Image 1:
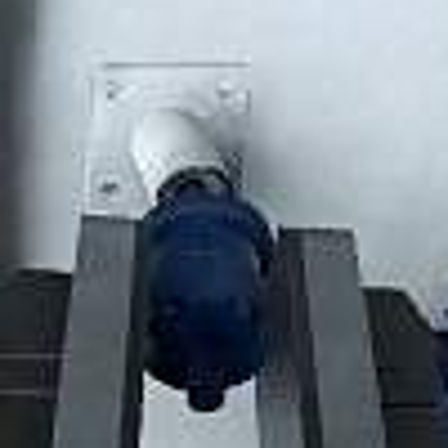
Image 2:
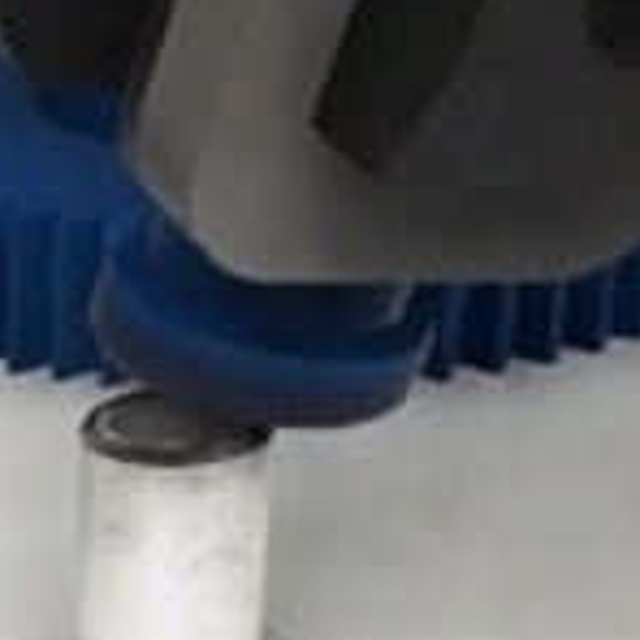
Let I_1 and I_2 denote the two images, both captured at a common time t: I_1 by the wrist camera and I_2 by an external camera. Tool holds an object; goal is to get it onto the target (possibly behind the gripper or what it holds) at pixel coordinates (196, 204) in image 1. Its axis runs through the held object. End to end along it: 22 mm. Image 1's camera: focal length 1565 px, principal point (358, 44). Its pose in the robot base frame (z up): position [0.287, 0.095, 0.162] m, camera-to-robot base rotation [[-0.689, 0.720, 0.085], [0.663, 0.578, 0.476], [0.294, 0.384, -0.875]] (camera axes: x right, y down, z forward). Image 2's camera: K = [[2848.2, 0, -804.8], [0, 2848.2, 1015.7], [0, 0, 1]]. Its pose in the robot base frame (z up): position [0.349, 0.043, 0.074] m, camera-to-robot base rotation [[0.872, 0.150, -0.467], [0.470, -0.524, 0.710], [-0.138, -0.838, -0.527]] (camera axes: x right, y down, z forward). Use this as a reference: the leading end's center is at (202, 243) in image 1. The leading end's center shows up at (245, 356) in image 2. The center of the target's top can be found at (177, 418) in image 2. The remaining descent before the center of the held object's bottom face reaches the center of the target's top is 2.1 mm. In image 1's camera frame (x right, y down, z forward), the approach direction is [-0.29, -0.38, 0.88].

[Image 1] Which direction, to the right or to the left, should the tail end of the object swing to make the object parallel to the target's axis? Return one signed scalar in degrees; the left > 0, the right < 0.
-13.9

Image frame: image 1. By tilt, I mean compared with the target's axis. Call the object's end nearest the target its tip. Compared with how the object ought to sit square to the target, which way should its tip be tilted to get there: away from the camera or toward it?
Away from the camera

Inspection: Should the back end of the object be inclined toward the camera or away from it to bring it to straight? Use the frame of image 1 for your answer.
The back end should be inclined 6.6° toward the camera.

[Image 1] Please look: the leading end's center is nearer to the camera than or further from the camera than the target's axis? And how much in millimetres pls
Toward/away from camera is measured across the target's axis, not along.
3.3 mm further

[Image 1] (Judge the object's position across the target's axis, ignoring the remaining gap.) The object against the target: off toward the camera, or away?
away
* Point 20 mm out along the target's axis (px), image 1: (241, 307)
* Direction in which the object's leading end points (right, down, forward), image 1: [-0.10, -0.56, 0.83]
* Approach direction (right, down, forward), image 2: [0.14, 0.84, 0.53]
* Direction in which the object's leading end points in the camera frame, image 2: [-0.09, 0.77, 0.64]
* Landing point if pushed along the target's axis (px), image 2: (243, 400)
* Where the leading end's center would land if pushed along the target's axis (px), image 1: (198, 232)

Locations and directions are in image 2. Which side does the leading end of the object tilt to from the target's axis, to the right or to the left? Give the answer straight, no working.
Left

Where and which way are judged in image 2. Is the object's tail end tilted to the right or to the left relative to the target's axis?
Right
